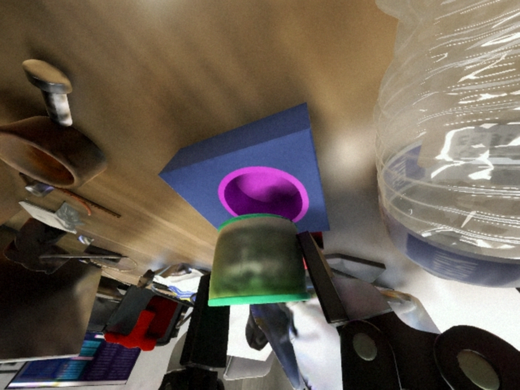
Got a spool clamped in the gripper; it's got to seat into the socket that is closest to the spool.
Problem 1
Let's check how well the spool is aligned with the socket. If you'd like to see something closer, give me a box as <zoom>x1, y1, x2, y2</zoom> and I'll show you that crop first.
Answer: <zoom>180, 150, 370, 340</zoom>
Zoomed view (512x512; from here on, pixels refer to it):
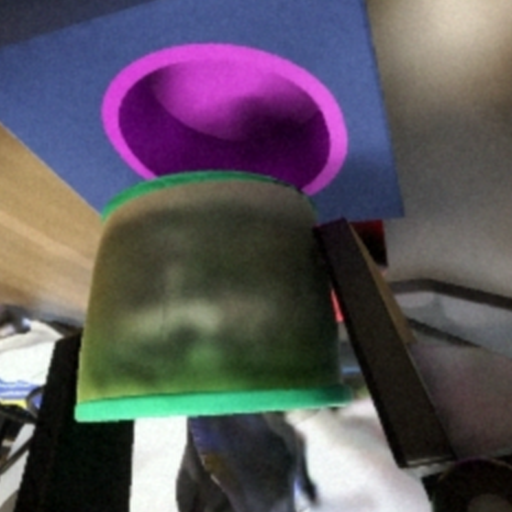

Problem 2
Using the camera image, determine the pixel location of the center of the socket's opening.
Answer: (223, 143)

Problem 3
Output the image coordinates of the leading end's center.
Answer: (211, 223)

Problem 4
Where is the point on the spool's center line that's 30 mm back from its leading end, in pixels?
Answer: (216, 374)

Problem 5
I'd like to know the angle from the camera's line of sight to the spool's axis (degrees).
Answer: 67.0°

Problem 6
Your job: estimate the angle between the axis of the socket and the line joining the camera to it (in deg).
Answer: 51.6°

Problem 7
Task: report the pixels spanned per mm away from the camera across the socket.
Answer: 2.6

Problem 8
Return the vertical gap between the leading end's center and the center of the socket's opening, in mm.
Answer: 16.0 mm

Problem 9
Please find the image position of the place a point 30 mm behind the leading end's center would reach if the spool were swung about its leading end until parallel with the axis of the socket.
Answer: (187, 370)

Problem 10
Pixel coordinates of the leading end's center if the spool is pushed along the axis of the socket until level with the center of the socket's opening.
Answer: (220, 166)

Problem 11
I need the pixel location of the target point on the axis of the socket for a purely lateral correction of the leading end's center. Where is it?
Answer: (214, 202)

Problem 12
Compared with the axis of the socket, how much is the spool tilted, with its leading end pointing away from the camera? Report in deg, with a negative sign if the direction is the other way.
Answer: -4.7

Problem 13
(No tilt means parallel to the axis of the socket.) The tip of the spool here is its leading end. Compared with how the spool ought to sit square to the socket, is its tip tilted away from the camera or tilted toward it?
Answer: Toward it

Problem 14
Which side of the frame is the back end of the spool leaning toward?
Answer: Right

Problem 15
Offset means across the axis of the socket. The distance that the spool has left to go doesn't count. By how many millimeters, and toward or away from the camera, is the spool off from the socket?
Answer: 9.2 mm away from the camera.
